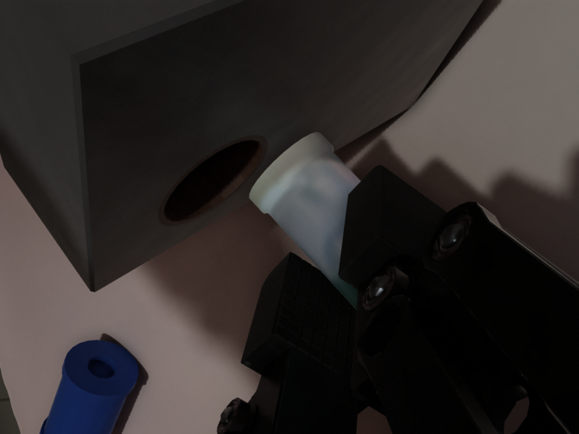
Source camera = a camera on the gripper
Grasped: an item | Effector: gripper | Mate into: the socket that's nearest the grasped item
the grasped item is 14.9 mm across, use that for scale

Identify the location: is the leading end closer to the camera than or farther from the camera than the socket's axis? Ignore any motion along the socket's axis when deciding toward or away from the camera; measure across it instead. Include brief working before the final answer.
Leading end at [285, 166], socket at [214, 182]
Gap along the axis ≈ 2.8 mm
Pushed straight in, it lands at [274, 153]
Its miss has a component of 15.4 px farther from the camera
Scale that way ≈ 2.22 px/mm
Offset = 15.4 / 2.22 = 6.9 mm
Answer: farther
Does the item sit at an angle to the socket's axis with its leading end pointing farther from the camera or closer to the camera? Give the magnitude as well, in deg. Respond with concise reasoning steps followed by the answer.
If it were straight, the item would be seen about 73° from end-on
It's seen about 77° from end-on
Its back end leans 77 - 73 = 4° farther from the camera, so its leading end points closer to the camera
Answer: closer, 4°
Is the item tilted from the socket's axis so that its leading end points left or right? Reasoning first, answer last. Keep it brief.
Leading end at [285, 166]
10 mm back along its center line: [328, 213]
If it were straight, that would be at [325, 214]
The difference has a component of 3.6 px right
At about 6.55 px/mm, that's 3.6 / 6.55 = 0.5 mm
Its back end leans asin(0.5 / 10) = 3° that way, so its leading end points left
Answer: left
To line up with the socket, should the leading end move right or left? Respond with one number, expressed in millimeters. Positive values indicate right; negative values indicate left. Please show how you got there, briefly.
Leading end at [285, 166], socket at [214, 182]
Gap along the axis ≈ 2.8 mm
Pushed straight in, it lands at [274, 153]
Its miss has a component of 64.3 px right
Scale that way ≈ 6.61 px/mm
Offset = 64.3 / 6.61 = 9.7 mm
Answer: -9.7
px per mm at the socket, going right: 6.9
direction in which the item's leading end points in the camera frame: [-0.67, -0.73, 0.16]
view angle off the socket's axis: 70°
